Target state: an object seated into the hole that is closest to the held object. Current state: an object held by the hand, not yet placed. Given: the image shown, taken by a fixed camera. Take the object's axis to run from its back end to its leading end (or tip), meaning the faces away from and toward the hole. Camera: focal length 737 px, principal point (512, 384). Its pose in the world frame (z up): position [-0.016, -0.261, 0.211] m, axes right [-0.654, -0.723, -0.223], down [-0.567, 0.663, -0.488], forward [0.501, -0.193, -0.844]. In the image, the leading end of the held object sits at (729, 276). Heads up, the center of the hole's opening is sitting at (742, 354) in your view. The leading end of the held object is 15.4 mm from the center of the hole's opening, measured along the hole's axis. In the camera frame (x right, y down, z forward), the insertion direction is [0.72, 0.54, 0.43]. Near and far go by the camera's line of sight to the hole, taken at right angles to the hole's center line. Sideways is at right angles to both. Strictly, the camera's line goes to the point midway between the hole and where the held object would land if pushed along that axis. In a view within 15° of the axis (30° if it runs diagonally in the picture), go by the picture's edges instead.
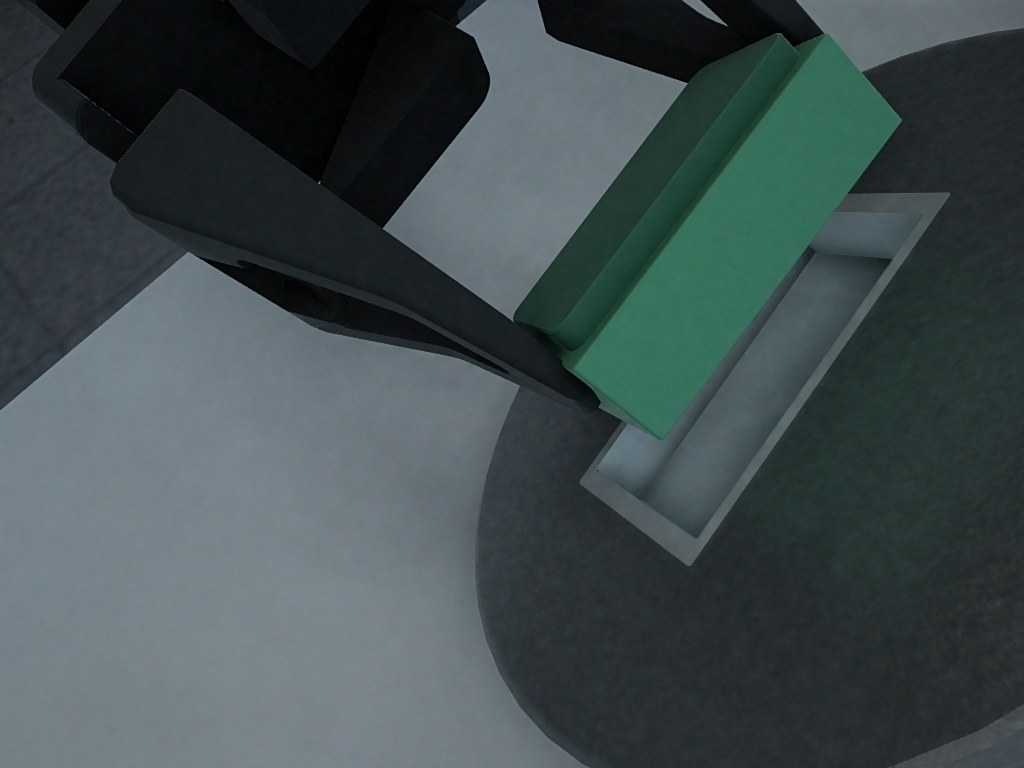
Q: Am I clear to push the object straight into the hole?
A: Not yet. Swing the object's back end 7° toward the camera, pivoting on its leading end. Move the object 8 mm down in the image. Then push it straight in.
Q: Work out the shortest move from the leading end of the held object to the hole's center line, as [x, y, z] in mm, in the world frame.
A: [2.3, 6.9, -3.8]
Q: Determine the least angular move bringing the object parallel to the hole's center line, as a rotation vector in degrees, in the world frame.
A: [0, -7, 2]
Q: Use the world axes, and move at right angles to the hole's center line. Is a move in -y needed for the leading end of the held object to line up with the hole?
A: no
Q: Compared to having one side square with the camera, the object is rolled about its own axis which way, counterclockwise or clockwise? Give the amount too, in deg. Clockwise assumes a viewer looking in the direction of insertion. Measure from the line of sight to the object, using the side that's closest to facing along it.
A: counterclockwise, 19°
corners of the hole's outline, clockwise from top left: (778, 211), (924, 213), (696, 539), (595, 469)
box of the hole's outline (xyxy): [595, 211, 924, 539]
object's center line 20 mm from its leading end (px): (650, 202)
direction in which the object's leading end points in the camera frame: [0.75, 0.58, 0.31]
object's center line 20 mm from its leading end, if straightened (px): (656, 203)
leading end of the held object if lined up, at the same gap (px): (692, 307)
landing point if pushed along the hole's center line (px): (778, 326)
